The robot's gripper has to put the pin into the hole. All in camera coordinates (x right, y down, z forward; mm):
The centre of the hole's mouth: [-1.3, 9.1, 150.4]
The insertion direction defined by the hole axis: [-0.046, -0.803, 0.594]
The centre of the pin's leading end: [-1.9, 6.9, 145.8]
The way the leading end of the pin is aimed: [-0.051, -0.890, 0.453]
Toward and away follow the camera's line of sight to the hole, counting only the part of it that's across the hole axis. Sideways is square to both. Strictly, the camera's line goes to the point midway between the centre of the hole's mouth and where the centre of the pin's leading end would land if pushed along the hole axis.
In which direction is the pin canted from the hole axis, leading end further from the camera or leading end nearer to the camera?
Nearer
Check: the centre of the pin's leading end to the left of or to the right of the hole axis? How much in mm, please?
Left, 0.5 mm
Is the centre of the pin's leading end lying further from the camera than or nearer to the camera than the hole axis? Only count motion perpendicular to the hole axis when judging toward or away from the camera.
Nearer
